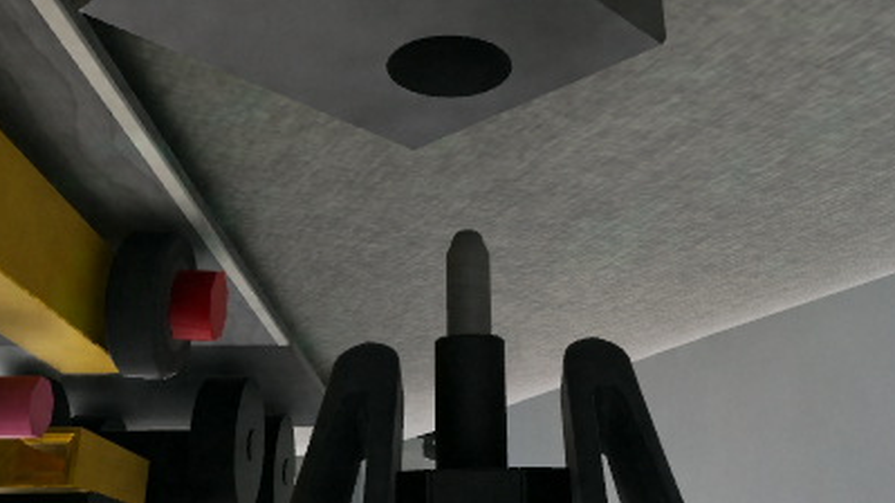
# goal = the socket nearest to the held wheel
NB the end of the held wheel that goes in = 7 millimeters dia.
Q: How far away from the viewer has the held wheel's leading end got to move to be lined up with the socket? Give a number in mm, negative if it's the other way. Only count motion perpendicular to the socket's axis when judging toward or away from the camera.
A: -6.9

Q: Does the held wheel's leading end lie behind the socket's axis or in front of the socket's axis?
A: behind

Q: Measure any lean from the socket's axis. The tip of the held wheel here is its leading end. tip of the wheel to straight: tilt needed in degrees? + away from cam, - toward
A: +6°

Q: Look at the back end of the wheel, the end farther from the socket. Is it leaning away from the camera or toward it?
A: Away

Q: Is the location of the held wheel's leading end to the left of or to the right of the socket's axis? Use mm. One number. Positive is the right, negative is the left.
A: 1.7

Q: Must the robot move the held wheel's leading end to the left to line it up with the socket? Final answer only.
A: yes
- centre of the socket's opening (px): (449, 68)
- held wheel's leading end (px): (467, 232)
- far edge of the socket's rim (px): (450, 97)
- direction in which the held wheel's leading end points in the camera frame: [-0.03, -0.96, 0.28]
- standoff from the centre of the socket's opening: 15.3 mm
